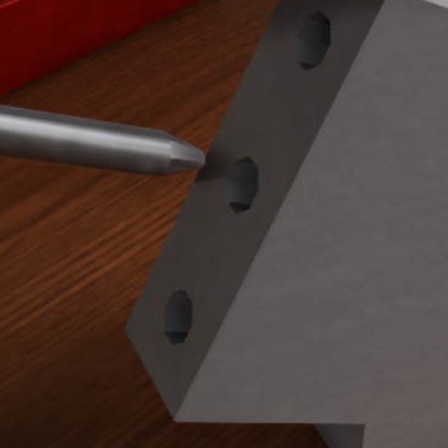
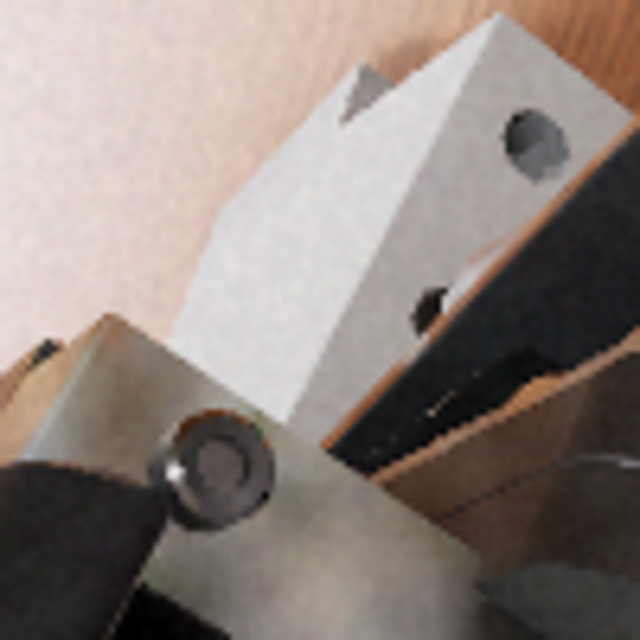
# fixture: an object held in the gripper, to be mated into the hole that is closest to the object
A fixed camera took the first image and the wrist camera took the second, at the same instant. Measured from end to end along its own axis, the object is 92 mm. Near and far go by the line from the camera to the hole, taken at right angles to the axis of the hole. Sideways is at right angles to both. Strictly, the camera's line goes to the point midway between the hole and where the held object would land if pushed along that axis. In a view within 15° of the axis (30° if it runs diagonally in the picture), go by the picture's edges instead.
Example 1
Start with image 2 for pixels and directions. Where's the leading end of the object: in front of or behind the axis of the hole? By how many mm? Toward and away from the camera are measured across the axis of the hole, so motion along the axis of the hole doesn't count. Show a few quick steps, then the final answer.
Image 2: leading end at (450, 309), hole at (448, 326)
Image 1: leading end at (202, 160), hole at (242, 184)
Let g be the gap along the axis, d the offset away from image 2's camera, and s the offset downward in image 2
s ≈ -1.5 mm
In image 2 it looks 1.1 mm out along the axis: 0.57 g + 0.82 d = 1.1
In image 1 it looks 6.6 mm out along the axis: 0.83 g + 0.47 d + 0.3 s = 6.6
Solving: g = 12.8 mm, d = -7.5 mm
Answer: in front, 7.5 mm

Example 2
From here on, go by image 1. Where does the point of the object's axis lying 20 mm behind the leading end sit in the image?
(82, 143)

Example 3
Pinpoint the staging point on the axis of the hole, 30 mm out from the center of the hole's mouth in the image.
(75, 157)

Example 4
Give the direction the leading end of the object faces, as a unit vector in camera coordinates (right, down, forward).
[0.76, 0.13, 0.64]

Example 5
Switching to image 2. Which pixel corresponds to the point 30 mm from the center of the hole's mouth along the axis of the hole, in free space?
(598, 245)

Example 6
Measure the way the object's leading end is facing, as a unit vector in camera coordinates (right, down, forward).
[-0.56, 0.36, 0.75]

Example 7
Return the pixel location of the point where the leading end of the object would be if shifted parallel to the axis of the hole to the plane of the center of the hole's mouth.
(391, 342)

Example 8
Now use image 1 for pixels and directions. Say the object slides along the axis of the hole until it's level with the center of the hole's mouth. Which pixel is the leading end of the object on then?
(269, 172)

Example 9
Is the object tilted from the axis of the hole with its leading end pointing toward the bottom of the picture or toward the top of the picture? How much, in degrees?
up, 1°
